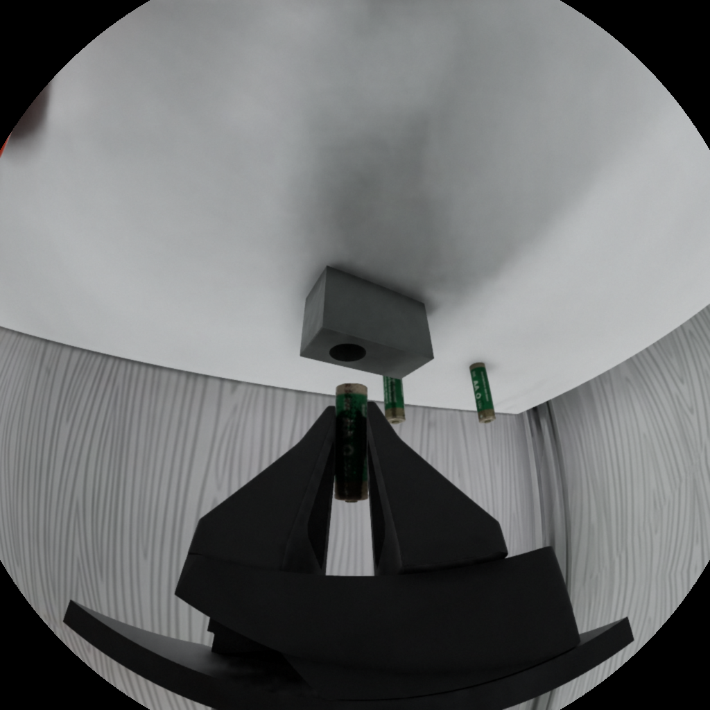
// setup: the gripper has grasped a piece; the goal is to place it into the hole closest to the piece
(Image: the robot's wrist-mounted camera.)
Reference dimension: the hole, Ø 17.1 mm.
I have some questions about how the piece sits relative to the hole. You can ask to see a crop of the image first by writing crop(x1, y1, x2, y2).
crop(280, 310, 470, 500)
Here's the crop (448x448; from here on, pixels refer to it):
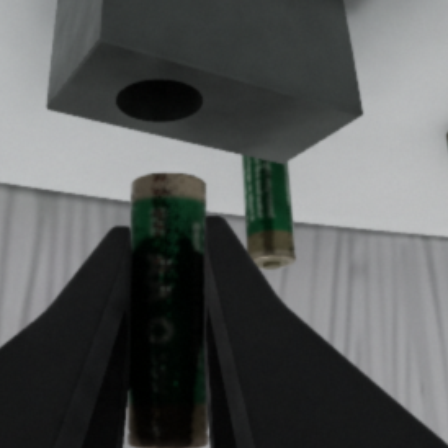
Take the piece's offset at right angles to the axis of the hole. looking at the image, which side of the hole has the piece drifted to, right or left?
right
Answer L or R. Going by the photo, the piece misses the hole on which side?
R
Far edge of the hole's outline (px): [159, 122]
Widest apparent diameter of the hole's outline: 87 px
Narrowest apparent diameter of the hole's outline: 43 px
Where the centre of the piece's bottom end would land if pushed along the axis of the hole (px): [168, 106]
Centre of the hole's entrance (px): [159, 101]
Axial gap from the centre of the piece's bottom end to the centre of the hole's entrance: 15.9 mm
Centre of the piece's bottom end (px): [168, 180]
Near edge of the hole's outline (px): [159, 79]
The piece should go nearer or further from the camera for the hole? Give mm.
Nearer, 2.1 mm.
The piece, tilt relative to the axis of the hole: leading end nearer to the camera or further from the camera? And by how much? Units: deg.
6 degrees nearer
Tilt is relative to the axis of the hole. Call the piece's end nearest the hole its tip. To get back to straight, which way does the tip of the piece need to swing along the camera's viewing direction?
Away from the camera
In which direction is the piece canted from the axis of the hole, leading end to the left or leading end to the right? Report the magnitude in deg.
1 degree right
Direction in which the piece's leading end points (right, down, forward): [0.00, -0.92, 0.39]
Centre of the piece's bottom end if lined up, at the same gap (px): [159, 176]
